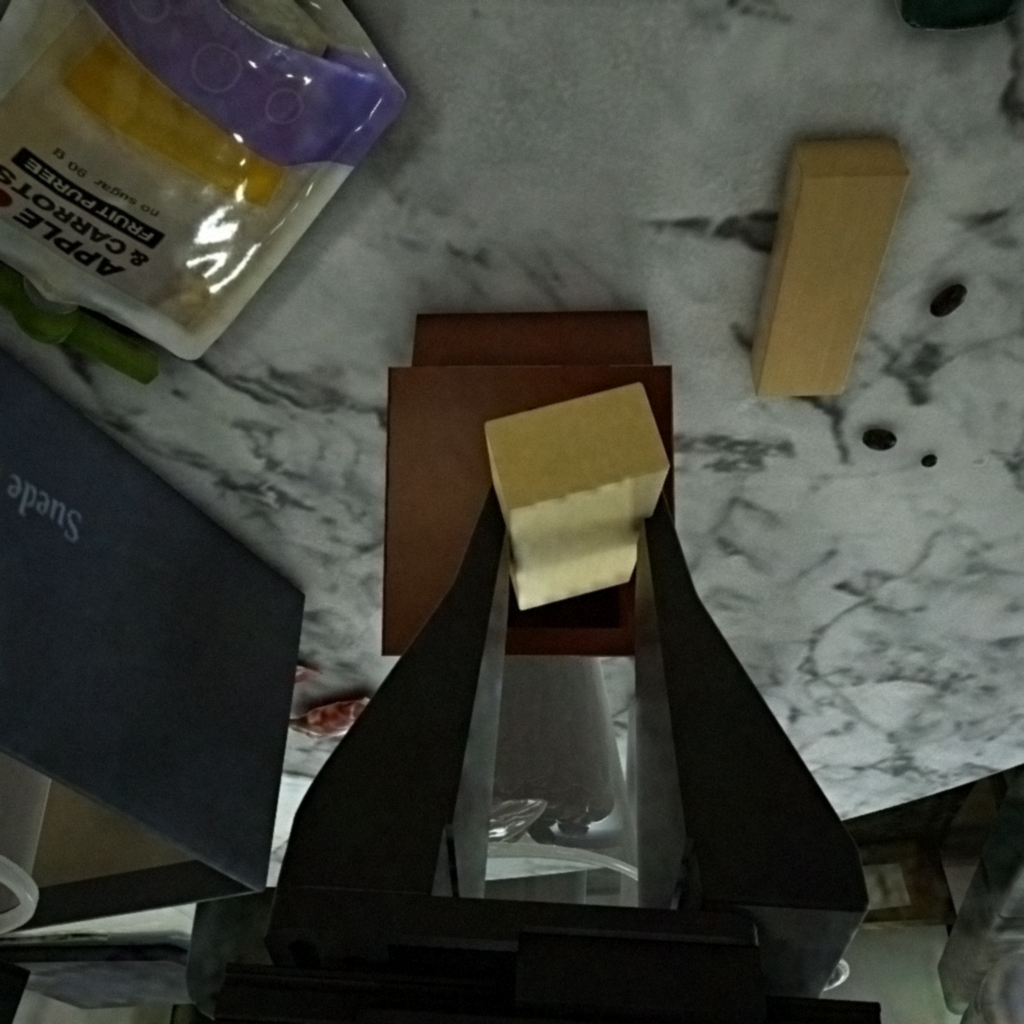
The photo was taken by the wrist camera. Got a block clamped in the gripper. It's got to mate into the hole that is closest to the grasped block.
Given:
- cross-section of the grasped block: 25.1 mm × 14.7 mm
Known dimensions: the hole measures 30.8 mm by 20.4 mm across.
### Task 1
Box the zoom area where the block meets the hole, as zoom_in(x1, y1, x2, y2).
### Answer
zoom_in(420, 420, 730, 730)
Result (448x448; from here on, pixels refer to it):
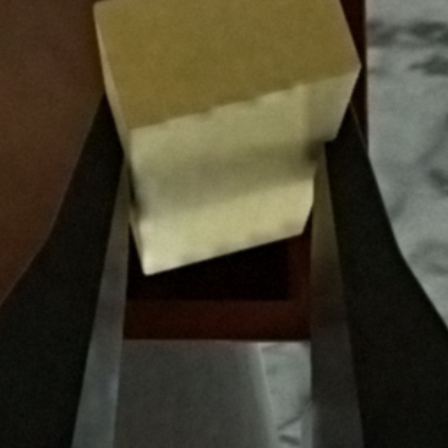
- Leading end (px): [211, 210]
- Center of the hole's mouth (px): [201, 234]
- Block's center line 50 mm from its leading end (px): [219, 107]
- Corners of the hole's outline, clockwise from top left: [103, 169], [299, 169], [300, 300], [102, 299]
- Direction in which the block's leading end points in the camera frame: [0.03, 0.30, 0.95]
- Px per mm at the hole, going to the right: 6.4
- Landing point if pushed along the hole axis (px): [210, 213]
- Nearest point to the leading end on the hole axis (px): [201, 231]

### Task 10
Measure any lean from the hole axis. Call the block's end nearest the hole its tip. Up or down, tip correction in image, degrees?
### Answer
Up 9°

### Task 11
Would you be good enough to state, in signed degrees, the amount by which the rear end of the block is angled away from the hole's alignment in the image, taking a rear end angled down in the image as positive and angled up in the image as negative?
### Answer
-9°

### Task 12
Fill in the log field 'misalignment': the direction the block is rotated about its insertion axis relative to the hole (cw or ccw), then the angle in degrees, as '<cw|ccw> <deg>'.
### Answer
ccw 15

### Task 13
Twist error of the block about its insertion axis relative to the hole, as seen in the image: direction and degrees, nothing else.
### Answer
counterclockwise 15°

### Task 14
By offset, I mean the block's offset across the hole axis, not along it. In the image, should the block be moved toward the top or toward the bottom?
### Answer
Bottom

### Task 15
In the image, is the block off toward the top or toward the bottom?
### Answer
Top

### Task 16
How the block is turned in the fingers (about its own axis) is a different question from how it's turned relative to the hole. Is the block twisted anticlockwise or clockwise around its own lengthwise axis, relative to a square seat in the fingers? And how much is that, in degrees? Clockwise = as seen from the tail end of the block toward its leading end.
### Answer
Anticlockwise, 18°
